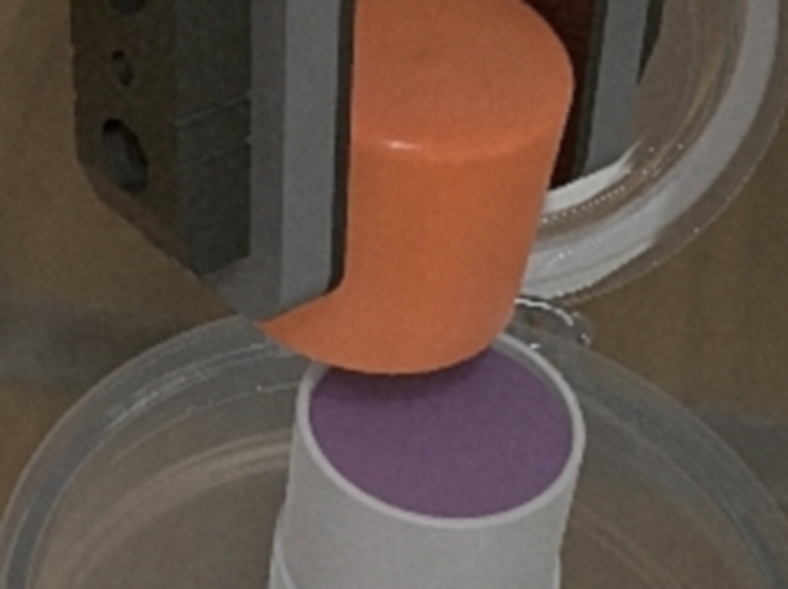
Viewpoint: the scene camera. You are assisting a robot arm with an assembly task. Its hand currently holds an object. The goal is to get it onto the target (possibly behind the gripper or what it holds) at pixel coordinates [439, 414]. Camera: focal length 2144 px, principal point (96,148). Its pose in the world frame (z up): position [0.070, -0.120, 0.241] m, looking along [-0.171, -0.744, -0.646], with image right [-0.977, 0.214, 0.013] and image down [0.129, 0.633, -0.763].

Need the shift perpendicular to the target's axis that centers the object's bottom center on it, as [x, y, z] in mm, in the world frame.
[-3.1, 13.2, 0.0]
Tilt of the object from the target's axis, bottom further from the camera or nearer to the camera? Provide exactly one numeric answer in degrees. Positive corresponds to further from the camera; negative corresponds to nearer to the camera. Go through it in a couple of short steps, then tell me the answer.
If it were straight, the object would be seen about 47° from end-on
It's seen about 48° from end-on
Its rear end leans 48 - 47 = 1° further from the camera, so its bottom points nearer to the camera
=> -1
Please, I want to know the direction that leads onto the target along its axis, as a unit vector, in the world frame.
[0.00, 0.00, -1.00]
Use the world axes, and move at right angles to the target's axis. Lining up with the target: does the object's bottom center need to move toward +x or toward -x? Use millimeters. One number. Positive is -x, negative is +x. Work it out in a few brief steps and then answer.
Move to the right ≈ 8.2 mm, along [-0.91, 0.41, 0.00]
Move further from the camera ≈ -10.7 mm, along [-0.41, -0.91, 0.00]
x: 8.2 × -0.91 + -10.7 × -0.41 = -3.1 mm
=> 3.1
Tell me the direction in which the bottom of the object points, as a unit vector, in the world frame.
[0.06, -0.01, -1.00]
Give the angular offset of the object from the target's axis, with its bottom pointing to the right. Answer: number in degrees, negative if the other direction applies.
-4
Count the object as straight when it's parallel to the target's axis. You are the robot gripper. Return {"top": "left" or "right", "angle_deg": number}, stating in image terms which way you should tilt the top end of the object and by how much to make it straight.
{"top": "left", "angle_deg": 4}
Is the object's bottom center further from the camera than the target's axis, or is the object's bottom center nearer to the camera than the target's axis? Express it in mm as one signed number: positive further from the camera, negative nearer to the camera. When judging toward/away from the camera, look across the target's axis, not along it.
10.7
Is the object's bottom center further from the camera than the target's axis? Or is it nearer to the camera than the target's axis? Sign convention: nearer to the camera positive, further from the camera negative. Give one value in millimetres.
-10.7
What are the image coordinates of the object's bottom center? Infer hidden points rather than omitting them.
(366,264)
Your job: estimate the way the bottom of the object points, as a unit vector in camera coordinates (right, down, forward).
[-0.08, 0.76, 0.64]
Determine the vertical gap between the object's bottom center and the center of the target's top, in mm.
6.3 mm
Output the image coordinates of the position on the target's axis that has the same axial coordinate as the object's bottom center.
(448,363)
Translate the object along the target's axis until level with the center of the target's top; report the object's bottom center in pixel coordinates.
(360,315)
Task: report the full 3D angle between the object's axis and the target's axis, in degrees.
4°
